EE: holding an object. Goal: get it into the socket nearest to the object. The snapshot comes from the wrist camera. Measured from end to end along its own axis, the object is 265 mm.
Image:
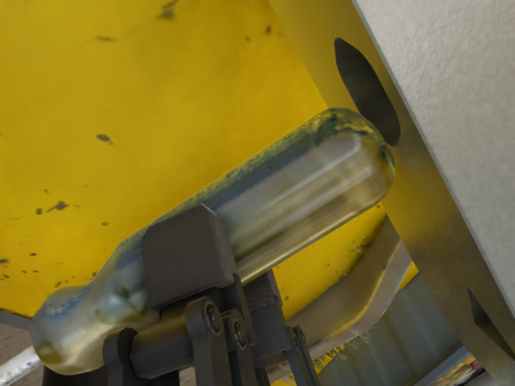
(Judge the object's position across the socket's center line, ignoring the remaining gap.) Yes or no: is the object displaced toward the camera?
No
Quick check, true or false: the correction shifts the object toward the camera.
True
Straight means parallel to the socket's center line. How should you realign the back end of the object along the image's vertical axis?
Tilt it up
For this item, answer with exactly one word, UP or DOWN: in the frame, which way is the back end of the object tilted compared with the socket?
DOWN
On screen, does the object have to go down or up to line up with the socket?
Up
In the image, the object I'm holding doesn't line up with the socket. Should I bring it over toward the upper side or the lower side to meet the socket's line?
upper
